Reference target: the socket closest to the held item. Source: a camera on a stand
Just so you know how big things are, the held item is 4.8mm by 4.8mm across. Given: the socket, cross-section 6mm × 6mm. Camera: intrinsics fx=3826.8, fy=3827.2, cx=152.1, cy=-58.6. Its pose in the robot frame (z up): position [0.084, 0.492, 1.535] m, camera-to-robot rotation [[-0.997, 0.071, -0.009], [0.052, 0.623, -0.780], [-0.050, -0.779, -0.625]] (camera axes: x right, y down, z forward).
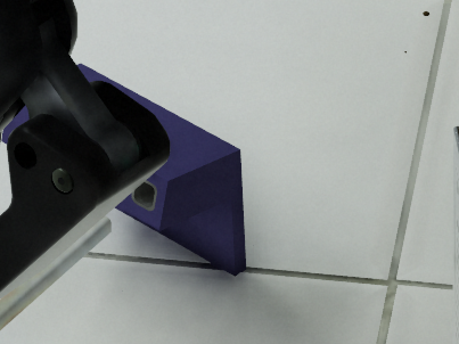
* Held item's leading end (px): (103, 222)
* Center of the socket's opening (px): (144, 193)
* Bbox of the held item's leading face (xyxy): [94, 210, 111, 234]
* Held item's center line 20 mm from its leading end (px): (50, 269)
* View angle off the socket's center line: 45°
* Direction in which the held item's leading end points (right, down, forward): [0.60, -0.50, 0.63]

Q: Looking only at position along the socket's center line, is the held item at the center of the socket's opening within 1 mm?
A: No
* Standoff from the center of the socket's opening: 16.2 mm
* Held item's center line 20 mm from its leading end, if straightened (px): (46, 247)
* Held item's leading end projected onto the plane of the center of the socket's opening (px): (148, 202)

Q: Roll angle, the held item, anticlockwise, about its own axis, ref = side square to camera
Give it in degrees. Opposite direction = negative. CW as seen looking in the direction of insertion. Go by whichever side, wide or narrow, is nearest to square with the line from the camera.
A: 35

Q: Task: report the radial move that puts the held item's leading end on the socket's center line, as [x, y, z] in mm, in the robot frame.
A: [0.7, -1.5, 1.7]

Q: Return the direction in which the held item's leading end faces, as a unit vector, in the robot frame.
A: [-0.64, -0.77, -0.04]

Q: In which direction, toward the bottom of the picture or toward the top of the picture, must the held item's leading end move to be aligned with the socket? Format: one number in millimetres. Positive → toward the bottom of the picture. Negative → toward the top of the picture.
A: -2.3

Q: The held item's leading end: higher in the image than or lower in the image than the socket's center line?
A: Lower

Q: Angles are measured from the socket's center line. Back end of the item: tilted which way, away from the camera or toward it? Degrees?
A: Away from the camera, 7°

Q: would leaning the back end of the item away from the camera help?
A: no
